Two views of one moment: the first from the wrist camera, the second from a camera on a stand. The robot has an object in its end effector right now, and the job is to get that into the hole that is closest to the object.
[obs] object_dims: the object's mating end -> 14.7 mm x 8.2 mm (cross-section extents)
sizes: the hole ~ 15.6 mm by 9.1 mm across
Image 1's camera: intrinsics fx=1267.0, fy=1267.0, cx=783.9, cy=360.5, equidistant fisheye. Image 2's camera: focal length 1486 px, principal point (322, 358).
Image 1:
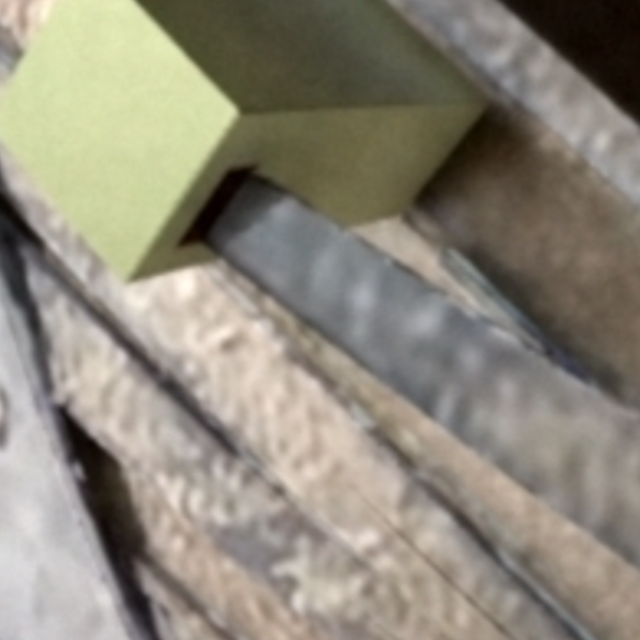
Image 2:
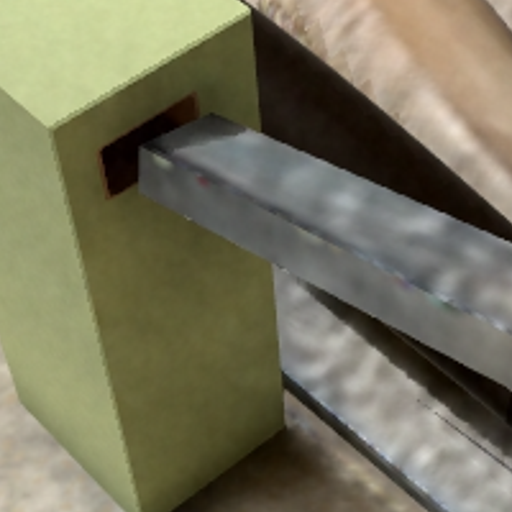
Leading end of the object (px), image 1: (233, 208)
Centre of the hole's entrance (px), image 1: (217, 206)
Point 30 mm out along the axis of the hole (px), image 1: (347, 341)
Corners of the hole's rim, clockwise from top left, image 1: (227, 169), (259, 165), (208, 240), (175, 247)
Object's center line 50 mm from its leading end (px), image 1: (492, 387)
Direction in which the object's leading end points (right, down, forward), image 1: [-0.84, -0.54, 0.05]
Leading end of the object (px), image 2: (171, 150)
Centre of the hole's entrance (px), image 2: (151, 146)
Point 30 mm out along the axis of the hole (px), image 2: (298, 267)
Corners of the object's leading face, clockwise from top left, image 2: (139, 143), (204, 106), (201, 157), (138, 195)
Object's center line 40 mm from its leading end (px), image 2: (419, 270)
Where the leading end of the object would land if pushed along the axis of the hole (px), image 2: (161, 141)
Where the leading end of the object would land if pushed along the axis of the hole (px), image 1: (223, 198)
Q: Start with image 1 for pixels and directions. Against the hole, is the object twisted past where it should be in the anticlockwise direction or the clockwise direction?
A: clockwise
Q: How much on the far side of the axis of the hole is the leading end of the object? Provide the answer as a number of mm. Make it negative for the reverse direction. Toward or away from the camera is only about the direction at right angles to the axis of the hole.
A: -0.5
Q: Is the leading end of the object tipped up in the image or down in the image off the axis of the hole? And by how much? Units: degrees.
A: Down, 10°
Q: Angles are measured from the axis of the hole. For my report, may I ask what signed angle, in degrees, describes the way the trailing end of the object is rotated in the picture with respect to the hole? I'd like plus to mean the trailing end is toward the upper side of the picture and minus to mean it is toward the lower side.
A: +10°
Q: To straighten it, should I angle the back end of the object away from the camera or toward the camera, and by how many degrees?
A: Away from the camera, 7 degrees
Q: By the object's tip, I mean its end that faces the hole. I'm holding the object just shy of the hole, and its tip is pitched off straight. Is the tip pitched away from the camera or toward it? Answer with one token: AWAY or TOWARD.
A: AWAY
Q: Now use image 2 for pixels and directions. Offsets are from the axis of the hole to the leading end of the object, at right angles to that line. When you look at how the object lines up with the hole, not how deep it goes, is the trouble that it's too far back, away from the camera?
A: Yes
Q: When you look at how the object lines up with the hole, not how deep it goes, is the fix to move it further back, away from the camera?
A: No
